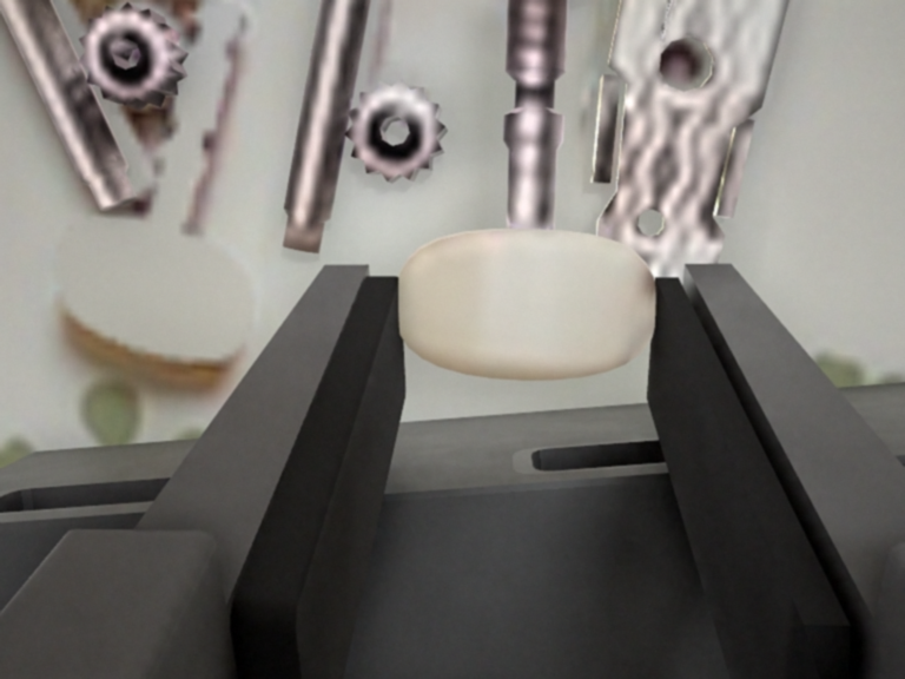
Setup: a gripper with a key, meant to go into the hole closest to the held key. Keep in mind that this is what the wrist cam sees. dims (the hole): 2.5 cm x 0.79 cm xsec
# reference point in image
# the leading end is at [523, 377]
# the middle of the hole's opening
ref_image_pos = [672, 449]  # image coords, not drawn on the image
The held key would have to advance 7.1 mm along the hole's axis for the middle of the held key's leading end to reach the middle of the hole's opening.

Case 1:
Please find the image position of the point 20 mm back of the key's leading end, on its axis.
[529, 156]
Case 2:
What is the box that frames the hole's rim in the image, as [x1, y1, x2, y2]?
[530, 429, 831, 472]
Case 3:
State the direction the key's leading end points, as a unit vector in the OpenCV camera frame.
[-0.02, 0.99, 0.12]
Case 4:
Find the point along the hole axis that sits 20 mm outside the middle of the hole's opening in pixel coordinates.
[657, 224]
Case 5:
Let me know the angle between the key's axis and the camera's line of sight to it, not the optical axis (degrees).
81
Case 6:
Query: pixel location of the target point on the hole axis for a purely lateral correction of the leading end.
[667, 371]
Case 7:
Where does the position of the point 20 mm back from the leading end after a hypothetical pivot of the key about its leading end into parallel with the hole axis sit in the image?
[504, 157]
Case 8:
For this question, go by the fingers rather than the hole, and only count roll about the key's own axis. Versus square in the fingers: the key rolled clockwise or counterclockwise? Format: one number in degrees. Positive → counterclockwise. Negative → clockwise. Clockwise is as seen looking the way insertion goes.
+2
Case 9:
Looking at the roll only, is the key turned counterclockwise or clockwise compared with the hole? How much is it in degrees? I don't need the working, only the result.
1 deg counterclockwise
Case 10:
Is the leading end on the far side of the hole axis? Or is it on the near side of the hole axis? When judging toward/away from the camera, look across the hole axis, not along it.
far side
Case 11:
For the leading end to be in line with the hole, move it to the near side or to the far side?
near side
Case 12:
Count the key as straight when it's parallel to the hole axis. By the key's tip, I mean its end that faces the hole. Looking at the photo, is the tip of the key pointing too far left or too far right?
It's pointing too far left.
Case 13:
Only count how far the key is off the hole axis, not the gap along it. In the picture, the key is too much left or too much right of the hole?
Too much left
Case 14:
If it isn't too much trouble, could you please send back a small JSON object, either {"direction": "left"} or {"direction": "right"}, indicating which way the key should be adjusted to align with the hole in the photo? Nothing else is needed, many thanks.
{"direction": "right"}
